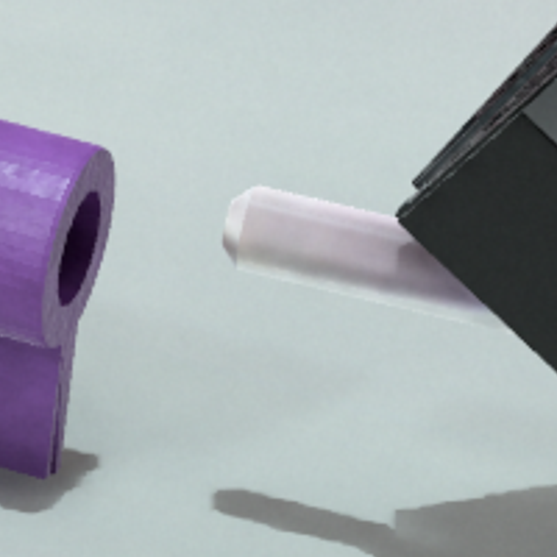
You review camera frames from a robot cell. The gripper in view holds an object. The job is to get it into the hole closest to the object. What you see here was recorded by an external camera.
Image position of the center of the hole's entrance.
(79, 248)

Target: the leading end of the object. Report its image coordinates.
(228, 222)

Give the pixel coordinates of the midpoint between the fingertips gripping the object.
(507, 277)

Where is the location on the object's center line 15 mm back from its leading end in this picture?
(371, 256)

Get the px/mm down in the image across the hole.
9.9

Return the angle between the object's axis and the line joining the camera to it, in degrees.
82.6

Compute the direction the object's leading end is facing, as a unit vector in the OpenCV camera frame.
[-0.96, -0.22, 0.16]

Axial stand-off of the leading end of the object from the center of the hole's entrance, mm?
13 mm

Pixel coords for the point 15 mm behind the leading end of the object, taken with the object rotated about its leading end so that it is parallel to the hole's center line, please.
(368, 260)

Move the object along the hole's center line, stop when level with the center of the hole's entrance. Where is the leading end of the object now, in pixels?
(110, 191)

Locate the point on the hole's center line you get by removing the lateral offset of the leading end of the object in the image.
(199, 281)

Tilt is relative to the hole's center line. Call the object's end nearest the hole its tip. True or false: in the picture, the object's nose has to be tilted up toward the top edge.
True

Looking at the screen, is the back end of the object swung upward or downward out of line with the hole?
upward

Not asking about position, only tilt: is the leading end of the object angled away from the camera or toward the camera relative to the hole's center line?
toward

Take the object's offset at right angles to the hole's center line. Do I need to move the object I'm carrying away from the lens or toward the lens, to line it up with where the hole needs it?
I need to move it toward the lens.

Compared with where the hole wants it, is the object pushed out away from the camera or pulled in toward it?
Pushed out
